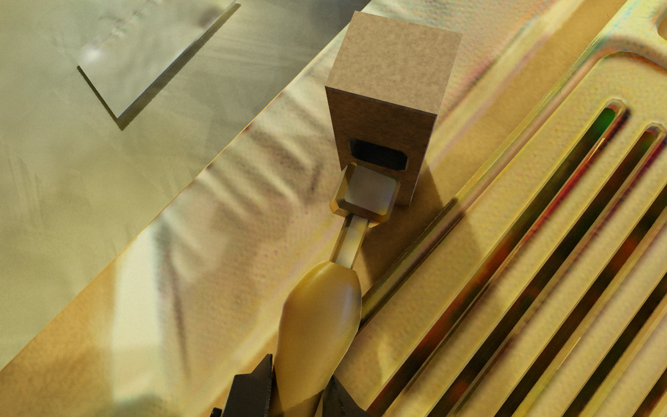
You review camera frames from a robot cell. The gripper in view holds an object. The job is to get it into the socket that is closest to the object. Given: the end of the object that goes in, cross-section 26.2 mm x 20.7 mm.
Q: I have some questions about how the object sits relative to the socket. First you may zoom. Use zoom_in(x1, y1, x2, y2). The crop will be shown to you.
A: zoom_in(240, 120, 520, 400)
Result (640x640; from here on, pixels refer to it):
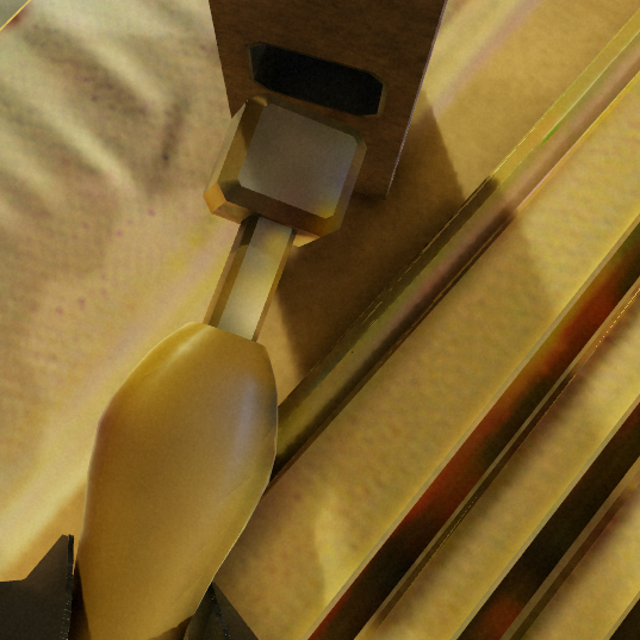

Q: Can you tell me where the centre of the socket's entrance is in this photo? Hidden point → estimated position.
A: (315,81)

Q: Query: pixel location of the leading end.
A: (301,120)

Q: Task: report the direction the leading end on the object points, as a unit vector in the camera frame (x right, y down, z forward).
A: [0.32, -0.92, 0.23]

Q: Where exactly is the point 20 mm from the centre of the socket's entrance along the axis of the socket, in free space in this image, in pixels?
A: (284,171)

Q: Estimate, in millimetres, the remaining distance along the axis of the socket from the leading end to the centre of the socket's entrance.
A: 7 mm

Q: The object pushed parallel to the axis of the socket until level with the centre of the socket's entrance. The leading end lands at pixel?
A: (312,90)

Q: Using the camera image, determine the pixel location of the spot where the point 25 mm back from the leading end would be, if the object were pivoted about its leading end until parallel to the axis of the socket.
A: (263,232)

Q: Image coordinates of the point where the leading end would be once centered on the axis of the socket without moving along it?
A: (304,112)

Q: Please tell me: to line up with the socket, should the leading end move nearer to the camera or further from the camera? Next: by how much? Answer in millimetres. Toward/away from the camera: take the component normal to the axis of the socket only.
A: 5 mm nearer

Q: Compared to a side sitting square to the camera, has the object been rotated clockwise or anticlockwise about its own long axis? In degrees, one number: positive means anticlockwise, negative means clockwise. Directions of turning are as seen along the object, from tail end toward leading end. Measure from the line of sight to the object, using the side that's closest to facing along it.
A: -12

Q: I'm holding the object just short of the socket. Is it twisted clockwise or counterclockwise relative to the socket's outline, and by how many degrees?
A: Clockwise, 18 degrees.

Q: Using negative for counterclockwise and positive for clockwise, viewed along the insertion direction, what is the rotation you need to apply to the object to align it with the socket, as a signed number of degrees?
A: -18°

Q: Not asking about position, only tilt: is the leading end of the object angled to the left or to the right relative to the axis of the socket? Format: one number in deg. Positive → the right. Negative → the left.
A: -1

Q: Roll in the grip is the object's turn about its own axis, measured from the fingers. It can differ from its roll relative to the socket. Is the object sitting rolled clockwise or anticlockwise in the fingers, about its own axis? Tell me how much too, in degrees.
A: 1 degree clockwise
